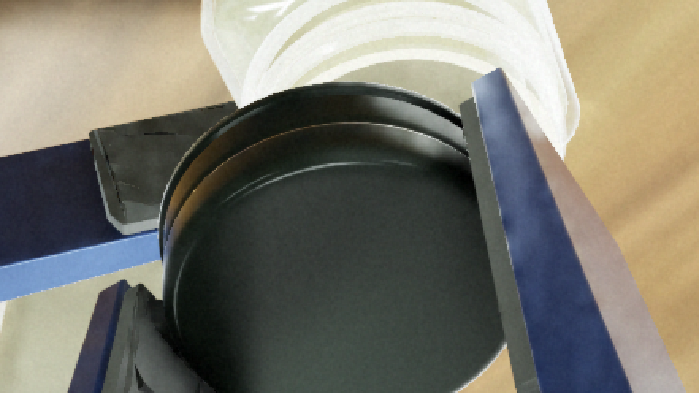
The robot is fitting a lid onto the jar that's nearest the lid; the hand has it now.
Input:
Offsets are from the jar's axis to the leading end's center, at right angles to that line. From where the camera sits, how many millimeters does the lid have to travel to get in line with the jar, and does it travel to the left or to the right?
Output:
9 mm, to the right
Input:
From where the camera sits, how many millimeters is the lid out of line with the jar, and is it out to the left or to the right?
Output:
9 mm, to the left
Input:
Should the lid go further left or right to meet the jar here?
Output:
right
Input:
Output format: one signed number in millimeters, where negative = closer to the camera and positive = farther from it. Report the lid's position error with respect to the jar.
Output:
5
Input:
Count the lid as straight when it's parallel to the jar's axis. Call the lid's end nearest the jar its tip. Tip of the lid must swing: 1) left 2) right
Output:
2
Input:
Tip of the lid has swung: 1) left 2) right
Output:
1
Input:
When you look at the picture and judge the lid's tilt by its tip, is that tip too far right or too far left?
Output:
The tip is too far left.
